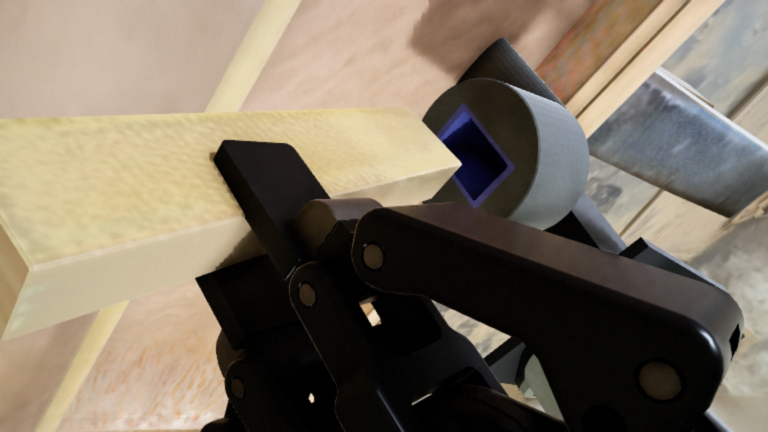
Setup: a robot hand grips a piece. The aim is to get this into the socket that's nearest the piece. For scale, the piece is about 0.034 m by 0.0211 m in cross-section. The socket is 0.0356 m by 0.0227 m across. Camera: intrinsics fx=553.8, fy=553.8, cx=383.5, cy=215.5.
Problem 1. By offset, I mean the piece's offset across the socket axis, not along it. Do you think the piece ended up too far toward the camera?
No

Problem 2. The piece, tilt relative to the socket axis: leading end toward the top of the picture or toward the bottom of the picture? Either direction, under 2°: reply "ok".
Up

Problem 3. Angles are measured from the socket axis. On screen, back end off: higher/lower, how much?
Lower, 9°

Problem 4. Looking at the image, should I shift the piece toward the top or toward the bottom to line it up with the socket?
Shift it toward the top of the image.

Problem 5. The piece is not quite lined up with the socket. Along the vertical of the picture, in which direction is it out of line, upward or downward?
Downward

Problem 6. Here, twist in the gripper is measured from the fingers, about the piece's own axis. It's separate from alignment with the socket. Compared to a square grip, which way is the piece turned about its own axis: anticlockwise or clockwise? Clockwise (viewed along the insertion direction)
Clockwise

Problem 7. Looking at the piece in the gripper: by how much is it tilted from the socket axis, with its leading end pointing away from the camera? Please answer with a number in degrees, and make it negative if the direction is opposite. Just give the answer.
14

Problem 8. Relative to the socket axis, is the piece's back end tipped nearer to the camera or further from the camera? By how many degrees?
Nearer, 14°
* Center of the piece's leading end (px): [419, 152]
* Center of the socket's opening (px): [469, 155]
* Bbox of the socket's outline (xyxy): [434, 110, 508, 201]
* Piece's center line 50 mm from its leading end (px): [350, 164]
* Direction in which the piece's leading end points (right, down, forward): [0.53, -0.18, 0.83]
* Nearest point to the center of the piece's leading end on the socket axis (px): [427, 147]
